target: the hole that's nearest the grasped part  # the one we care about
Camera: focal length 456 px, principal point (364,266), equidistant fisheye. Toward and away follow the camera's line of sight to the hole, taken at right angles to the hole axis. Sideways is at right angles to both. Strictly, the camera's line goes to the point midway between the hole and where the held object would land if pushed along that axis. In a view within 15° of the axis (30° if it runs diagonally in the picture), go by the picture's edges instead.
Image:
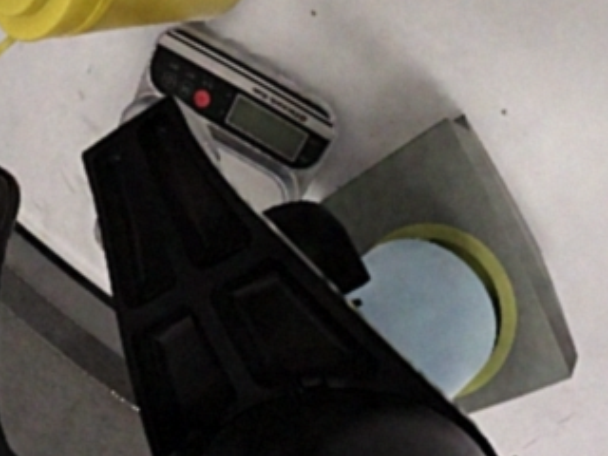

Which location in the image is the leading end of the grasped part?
(417,317)
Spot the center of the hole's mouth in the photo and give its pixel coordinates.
(426,314)
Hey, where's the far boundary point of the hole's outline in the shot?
(367,340)
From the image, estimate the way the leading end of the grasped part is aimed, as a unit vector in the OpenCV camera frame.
[0.54, -0.32, 0.78]
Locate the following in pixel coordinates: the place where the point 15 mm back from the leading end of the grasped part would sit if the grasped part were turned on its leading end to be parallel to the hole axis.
(402,323)
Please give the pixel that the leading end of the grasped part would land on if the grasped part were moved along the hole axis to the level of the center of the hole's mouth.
(432,310)
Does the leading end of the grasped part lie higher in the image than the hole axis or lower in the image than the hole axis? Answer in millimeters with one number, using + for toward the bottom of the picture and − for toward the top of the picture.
0
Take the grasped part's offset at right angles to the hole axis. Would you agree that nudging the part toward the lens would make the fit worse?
Yes
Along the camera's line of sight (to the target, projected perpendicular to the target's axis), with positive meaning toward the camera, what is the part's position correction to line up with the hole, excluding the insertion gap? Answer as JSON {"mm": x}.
{"mm": -4}
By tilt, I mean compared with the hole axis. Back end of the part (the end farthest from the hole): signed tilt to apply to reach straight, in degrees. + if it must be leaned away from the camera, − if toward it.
-9°
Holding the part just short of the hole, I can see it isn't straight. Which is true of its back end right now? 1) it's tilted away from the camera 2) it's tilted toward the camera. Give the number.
1
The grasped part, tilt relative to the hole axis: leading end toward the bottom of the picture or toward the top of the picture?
up
